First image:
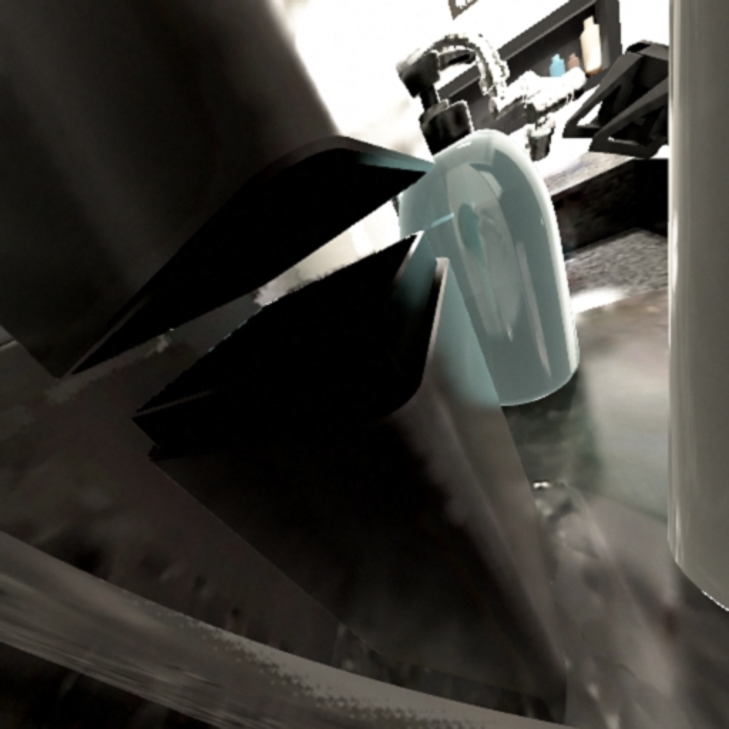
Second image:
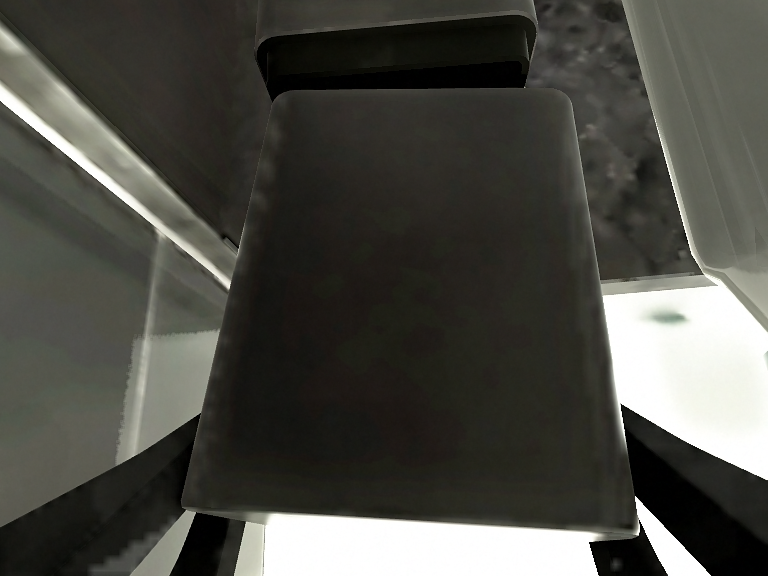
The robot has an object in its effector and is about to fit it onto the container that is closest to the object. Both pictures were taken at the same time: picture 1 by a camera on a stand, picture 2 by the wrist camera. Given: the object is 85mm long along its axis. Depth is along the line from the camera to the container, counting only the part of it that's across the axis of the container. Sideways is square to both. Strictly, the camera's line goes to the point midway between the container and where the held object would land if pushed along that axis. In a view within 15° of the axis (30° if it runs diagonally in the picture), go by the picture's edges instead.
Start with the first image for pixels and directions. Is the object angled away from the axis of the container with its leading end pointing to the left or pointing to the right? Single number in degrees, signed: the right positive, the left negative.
0
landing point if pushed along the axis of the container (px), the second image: (415, 150)
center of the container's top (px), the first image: (291, 313)
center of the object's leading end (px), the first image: (271, 262)
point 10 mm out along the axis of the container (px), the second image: (402, 178)
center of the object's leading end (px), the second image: (418, 186)
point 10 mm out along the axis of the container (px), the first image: (266, 275)
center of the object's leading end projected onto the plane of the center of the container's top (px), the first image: (301, 310)
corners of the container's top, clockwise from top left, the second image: (263, 73), (532, 52), (495, 199), (315, 210)
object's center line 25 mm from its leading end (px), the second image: (415, 265)
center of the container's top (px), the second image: (401, 148)
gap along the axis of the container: 11.9 mm
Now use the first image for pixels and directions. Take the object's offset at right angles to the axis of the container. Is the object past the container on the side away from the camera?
No
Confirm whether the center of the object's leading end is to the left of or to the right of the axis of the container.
right
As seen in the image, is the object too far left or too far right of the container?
Too far right
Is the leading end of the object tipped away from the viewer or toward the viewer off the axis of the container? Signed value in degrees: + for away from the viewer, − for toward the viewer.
-8
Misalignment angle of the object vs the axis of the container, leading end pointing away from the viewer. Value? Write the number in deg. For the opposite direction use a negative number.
-8
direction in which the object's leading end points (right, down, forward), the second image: [0.06, -0.88, 0.46]
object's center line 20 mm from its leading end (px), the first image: (210, 167)
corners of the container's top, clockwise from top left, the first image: (121, 421), (269, 301), (425, 228), (360, 351)
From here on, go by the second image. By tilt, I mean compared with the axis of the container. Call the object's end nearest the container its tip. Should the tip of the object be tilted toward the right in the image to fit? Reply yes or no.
no
